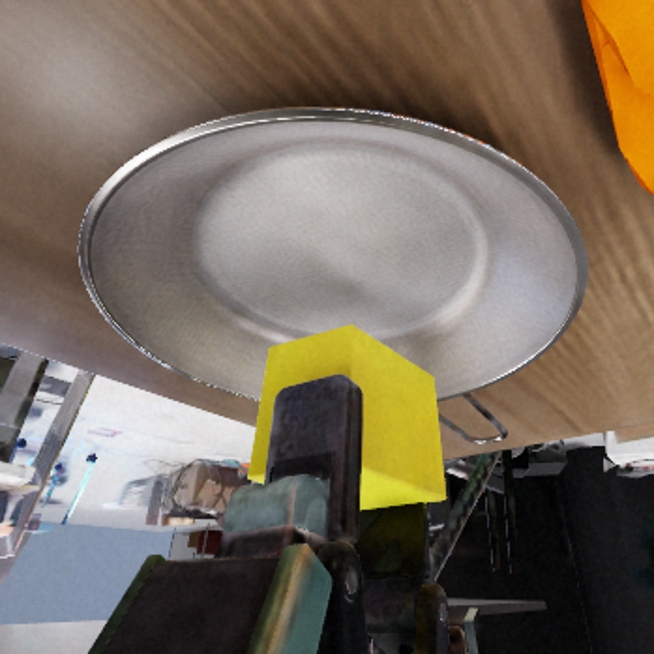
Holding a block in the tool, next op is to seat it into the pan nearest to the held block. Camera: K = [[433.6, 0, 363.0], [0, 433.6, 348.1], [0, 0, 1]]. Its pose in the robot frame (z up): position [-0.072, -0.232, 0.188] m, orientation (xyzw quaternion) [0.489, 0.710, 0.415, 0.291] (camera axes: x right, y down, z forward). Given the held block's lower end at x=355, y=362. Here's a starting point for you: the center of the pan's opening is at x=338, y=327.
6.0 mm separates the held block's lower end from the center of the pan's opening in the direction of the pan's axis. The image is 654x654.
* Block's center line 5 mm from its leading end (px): x=355, y=375
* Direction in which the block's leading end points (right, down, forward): [0.01, -0.81, 0.58]
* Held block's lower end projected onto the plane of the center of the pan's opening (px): x=355, y=345
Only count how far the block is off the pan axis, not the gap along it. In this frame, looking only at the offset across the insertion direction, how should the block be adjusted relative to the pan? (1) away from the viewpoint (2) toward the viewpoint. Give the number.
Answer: 2
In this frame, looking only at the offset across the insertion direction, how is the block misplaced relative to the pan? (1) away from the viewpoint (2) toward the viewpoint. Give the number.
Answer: 1
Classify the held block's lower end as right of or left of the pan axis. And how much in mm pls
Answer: 5.6 mm right
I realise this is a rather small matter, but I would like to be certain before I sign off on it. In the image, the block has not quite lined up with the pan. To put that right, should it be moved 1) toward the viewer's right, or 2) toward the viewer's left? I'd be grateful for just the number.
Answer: 2
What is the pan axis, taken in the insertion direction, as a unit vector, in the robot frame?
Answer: [0.00, 0.00, -1.00]
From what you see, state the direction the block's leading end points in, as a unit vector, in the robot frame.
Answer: [0.11, 0.04, -0.99]
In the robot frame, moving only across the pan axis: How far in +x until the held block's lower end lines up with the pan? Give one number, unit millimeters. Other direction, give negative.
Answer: -8.6
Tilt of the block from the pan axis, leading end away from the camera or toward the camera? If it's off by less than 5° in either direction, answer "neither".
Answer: Away
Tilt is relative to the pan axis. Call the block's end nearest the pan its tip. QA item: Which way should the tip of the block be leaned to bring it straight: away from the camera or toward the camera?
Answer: The tip should be leaned 6° toward the camera.
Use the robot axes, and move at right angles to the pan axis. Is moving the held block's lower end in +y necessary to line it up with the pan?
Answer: No
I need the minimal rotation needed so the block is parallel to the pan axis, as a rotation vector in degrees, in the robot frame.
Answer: [-2, 6, 0]
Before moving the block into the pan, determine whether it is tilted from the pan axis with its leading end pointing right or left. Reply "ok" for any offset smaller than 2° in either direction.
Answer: ok
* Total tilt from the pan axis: 6°
